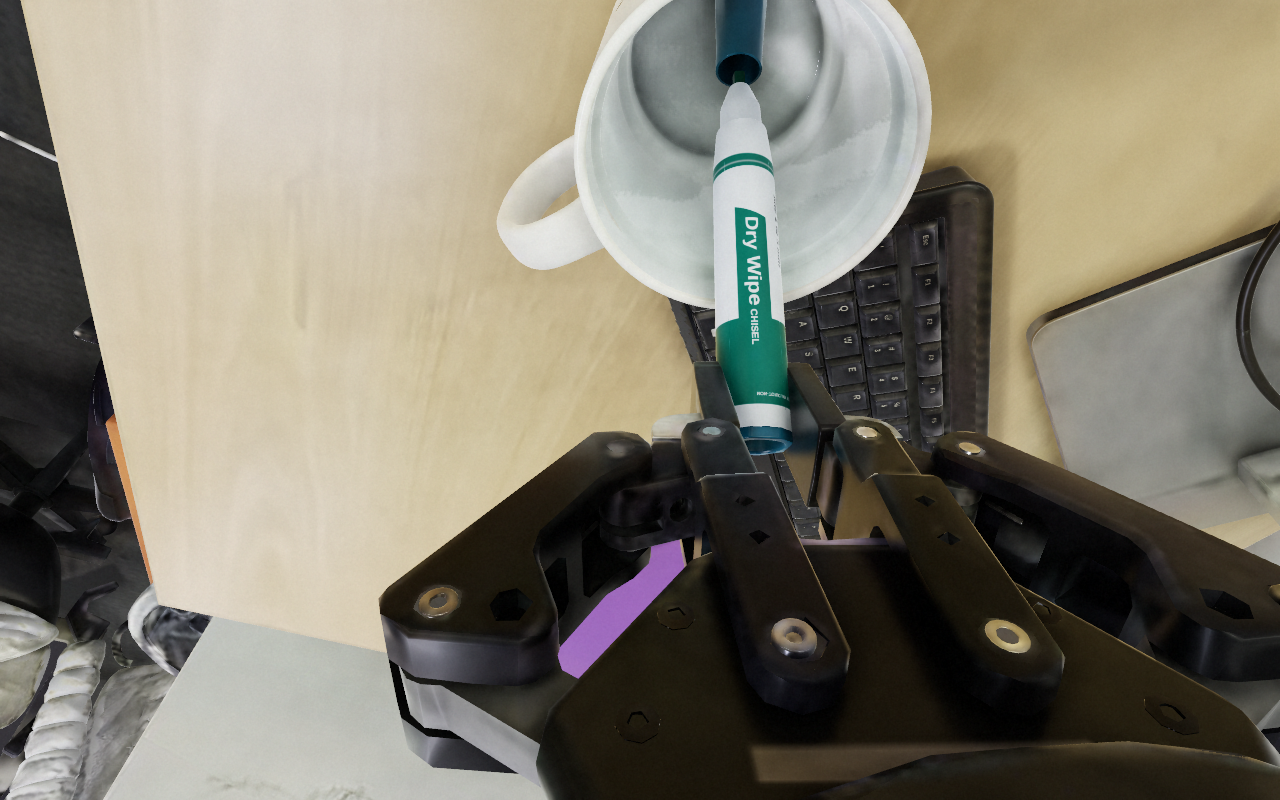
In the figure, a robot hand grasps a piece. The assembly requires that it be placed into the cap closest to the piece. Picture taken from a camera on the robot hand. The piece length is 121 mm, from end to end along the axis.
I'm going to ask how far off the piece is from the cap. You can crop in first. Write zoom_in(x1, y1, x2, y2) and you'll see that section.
zoom_in(670, 40, 790, 160)
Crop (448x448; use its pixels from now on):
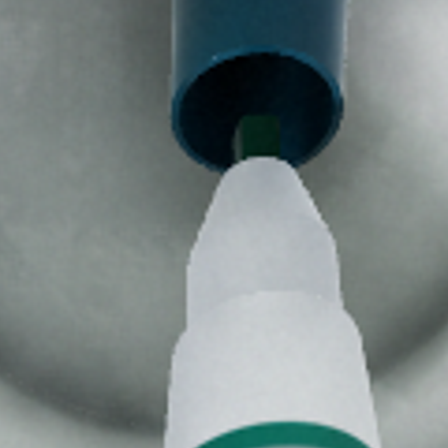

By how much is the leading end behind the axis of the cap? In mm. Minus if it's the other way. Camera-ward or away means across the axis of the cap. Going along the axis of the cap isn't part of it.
0

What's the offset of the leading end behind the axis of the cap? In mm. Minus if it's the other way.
0

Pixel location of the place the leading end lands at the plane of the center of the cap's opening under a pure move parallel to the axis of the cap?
(253, 115)

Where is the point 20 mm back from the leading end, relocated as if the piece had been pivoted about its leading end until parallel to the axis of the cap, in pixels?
(247, 323)

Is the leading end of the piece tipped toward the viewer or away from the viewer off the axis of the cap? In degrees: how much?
away, 2 degrees

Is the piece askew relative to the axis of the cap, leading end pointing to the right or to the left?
left

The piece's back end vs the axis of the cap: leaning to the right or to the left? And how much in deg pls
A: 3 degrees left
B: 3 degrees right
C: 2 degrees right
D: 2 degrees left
B

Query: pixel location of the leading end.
(253, 121)

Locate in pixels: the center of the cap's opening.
(256, 114)

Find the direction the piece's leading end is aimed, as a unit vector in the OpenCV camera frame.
[0.01, -0.95, 0.30]

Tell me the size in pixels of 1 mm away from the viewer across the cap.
9.2

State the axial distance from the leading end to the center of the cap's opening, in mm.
1 mm
